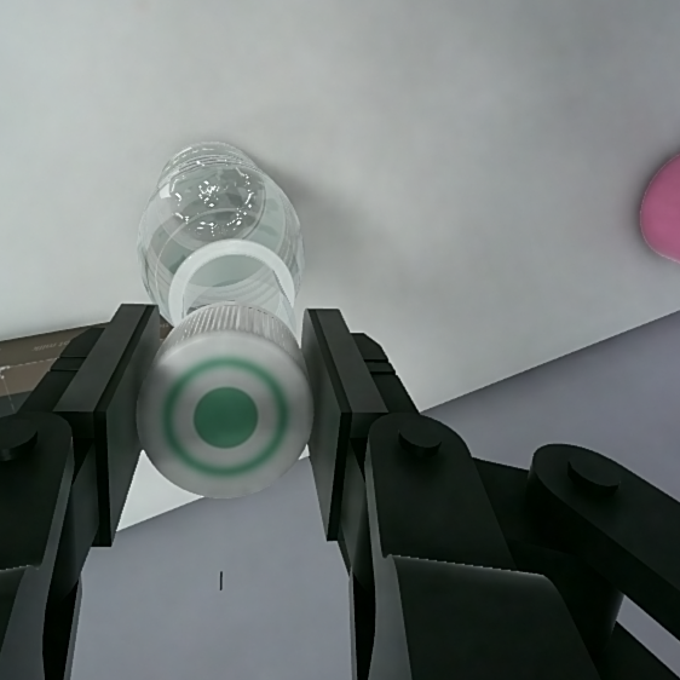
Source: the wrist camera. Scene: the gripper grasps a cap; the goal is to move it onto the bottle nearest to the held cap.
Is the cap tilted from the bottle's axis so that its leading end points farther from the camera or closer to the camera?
Farther
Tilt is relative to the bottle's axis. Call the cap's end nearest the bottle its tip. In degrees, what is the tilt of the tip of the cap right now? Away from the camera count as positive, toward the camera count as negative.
+10.0°
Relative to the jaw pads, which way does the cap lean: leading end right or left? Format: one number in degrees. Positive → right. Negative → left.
1.3
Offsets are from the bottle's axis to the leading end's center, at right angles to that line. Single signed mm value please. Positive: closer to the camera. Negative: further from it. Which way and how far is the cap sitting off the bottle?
-5
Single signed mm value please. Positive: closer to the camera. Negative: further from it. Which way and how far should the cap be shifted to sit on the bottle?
5
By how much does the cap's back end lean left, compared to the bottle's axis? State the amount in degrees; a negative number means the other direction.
5.5
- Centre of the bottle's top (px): [240, 332]
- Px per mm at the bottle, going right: 4.6
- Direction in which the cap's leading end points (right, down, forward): [-0.08, -0.11, 0.99]
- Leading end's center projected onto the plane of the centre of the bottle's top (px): [228, 354]
